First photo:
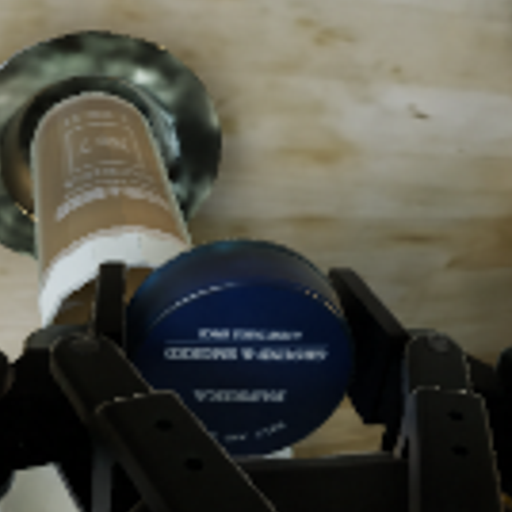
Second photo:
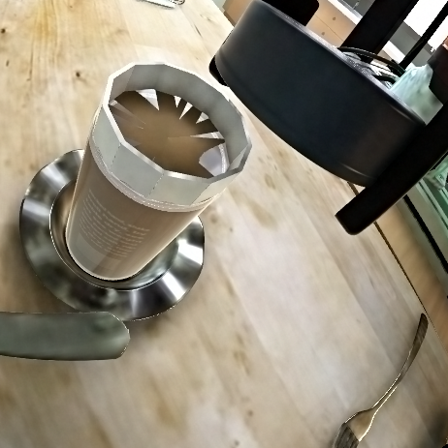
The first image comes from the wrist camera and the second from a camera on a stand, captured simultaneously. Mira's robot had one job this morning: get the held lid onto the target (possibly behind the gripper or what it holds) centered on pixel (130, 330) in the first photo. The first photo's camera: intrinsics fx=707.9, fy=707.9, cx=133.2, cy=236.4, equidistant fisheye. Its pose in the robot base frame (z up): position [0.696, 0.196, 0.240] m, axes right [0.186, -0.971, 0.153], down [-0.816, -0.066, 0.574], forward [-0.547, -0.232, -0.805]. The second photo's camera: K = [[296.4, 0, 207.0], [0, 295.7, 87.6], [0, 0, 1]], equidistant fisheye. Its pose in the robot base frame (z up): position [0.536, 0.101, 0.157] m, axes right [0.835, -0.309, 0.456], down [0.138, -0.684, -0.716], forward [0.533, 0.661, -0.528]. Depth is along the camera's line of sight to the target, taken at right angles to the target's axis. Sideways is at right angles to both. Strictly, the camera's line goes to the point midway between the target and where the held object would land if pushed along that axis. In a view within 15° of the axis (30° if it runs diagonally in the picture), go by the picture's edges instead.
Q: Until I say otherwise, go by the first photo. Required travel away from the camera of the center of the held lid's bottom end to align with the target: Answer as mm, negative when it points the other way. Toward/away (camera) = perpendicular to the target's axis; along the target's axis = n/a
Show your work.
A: The first photo: leading end at (231, 337), target at (130, 330)
The second photo: leading end at (306, 110), target at (182, 112)
Let g be the gap along the axis, d the offset away from the first photo's camera, and s the offset to the right in the first photo
s ≈ 23.5 mm
In the first photo it looks 6.7 mm out along the axis: 0.69 g + 0.72 d - 0.07 s = 6.7
In the second photo it looks 15.7 mm out along the axis: 0.78 g - 0.55 d - 0.29 s = 15.7
Solving: g = 22.1 mm, d = -9.6 mm
Answer: 9.6
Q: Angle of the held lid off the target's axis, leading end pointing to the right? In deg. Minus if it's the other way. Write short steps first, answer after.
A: Leading end at (231, 337)
10 mm back along its center line: (238, 364)
If it were straight, that would be at (243, 368)
The difference has a component of 4.2 px to the left
At about 4.54 px/mm, that's 4.2 / 4.54 = 0.9 mm
Its back end leans asin(0.9 / 10) = 5° that way, so its leading end points to the right
Answer: 5
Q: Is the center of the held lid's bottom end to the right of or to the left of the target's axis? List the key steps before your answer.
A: Leading end at (231, 337), target at (130, 330)
Gap along the axis ≈ 22.0 mm
Pushed straight on, it lands at (209, 278)
Its miss has a component of 91.3 px to the right
Scale that way ≈ 3.88 px/mm
Offset = 91.3 / 3.88 = 23.5 mm
Answer: Right
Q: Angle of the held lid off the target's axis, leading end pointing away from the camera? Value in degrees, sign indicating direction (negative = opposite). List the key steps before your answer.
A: If it were straight, the held lid would be seen about 47° from end-on
It's seen about 37° from end-on
Its back end leans 47 - 37 = 10° nearer to the camera, so its leading end points further from the camera
Answer: 10
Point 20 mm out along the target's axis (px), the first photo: (142, 386)
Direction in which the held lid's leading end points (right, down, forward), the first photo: [-0.02, -0.47, 0.88]
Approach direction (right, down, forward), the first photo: [-0.15, -0.57, 0.80]
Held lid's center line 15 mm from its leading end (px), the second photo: (342, 60)
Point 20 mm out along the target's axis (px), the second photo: (216, 57)
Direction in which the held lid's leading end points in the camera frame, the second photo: [-0.49, 0.79, 0.36]
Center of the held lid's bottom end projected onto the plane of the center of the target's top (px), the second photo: (257, 163)
